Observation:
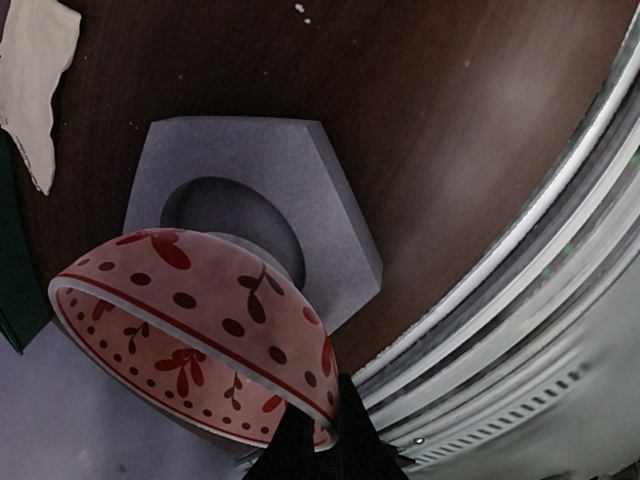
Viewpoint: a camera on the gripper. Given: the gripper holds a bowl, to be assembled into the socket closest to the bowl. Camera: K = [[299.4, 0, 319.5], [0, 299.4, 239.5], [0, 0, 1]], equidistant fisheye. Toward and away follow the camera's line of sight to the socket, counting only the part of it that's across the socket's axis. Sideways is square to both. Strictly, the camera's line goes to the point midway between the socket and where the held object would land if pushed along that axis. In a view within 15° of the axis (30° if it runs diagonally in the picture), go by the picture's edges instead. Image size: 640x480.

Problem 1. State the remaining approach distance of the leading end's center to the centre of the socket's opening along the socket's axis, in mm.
7.5 mm
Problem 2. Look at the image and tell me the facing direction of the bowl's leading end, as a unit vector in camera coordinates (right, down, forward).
[0.22, -0.62, 0.75]
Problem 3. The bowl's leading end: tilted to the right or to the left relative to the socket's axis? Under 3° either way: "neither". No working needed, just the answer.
Left
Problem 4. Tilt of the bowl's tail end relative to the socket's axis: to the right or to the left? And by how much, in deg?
8° right
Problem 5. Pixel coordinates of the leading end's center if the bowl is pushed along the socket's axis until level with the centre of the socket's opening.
(243, 272)
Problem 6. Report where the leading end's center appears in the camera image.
(236, 281)
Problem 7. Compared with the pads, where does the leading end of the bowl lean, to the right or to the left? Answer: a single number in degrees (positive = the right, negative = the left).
12
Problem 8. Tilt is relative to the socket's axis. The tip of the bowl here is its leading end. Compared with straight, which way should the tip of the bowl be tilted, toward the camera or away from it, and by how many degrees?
Away from the camera, 8°
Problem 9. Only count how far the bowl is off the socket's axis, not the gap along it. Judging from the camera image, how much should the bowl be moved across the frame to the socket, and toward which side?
11.0 mm toward the left
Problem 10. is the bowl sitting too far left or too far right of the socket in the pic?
too far right
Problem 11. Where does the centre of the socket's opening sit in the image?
(224, 259)
